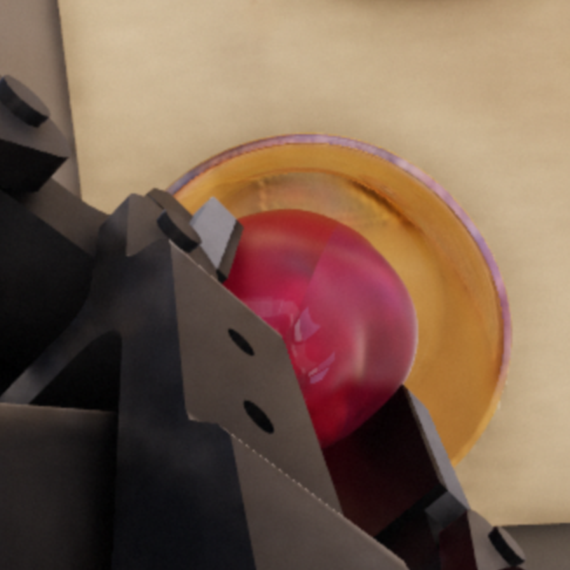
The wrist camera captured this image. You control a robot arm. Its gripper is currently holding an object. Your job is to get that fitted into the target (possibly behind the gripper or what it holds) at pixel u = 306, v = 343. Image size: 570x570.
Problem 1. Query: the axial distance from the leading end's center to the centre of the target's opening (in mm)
9.9
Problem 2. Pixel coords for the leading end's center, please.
[286, 320]
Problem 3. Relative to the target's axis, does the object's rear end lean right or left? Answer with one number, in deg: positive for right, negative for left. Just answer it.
-5
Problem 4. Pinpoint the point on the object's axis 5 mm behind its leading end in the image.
[282, 326]
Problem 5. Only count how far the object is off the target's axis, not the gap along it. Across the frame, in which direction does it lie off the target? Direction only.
left
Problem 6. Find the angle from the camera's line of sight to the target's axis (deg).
15
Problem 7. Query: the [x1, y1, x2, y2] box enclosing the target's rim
[116, 144, 502, 516]
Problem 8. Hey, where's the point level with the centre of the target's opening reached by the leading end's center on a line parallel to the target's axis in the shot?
[288, 308]
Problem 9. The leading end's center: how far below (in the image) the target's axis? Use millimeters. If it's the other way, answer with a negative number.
-7.2
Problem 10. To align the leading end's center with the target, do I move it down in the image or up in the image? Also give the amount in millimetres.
7.2 mm down
